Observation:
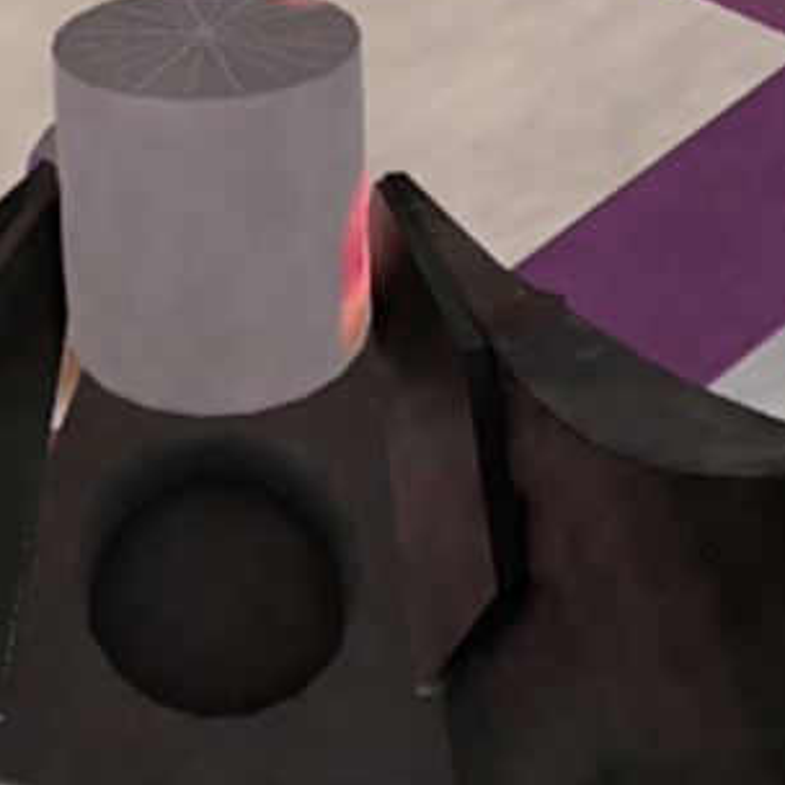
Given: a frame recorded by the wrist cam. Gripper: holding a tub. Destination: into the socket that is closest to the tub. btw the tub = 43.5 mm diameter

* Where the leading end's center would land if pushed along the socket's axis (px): (211, 465)
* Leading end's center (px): (219, 311)
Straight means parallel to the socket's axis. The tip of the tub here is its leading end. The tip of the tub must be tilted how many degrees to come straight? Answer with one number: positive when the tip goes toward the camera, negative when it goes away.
-23°
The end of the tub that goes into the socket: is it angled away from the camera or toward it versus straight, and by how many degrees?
Toward the camera, 23°
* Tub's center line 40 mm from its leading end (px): (207, 60)
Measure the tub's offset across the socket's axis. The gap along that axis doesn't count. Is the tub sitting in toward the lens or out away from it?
out
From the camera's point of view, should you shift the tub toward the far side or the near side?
The near side
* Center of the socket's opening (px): (220, 555)
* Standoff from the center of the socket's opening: 5.4 cm
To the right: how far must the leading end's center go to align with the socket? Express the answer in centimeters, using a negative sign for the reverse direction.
0.3
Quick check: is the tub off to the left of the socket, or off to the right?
It's off to the left.
